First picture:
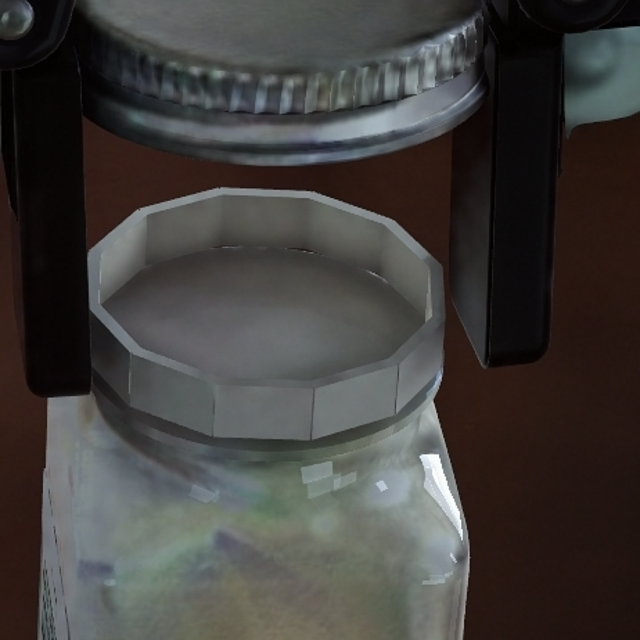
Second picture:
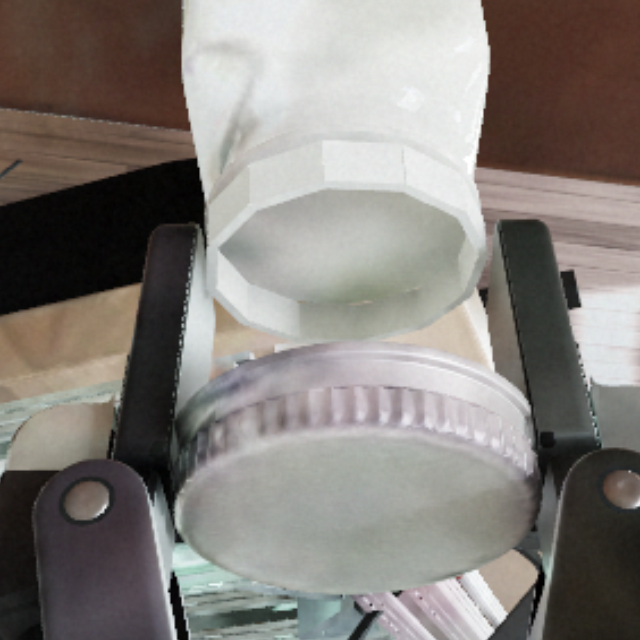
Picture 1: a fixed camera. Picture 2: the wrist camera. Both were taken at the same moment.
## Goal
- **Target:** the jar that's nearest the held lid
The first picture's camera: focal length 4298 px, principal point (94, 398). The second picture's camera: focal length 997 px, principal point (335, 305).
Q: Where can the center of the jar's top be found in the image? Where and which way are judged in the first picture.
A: (265, 284)
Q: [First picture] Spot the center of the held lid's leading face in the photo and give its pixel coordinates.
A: (273, 71)
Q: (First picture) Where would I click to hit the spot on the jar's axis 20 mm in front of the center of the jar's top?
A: (274, 120)
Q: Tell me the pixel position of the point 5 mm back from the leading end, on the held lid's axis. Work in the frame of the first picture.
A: (275, 26)
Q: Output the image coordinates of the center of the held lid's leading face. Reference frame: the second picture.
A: (353, 447)
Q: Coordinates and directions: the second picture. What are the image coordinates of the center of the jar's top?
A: (345, 272)
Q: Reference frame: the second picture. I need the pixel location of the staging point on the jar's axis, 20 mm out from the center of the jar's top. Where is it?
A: (353, 403)
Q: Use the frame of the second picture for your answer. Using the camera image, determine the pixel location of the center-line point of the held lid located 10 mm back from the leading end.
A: (357, 522)
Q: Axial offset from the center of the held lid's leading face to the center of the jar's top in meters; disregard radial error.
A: 0.0259 m
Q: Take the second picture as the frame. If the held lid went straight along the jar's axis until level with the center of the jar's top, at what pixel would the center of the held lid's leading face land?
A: (343, 273)
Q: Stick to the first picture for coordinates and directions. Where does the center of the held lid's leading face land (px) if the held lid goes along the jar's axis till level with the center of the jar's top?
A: (262, 285)
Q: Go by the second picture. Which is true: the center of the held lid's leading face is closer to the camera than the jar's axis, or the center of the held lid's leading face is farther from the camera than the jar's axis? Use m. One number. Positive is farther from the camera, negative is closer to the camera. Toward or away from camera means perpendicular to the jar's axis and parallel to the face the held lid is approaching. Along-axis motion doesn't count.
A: 0.0002
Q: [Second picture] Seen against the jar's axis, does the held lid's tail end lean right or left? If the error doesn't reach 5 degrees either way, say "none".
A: none
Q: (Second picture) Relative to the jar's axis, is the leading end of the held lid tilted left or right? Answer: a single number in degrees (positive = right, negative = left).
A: 0
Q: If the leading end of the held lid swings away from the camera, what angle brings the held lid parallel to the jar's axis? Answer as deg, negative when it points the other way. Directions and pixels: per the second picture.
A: -5
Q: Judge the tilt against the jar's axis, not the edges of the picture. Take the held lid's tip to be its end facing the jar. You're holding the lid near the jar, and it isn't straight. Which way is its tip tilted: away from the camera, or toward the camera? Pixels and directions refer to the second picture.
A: away
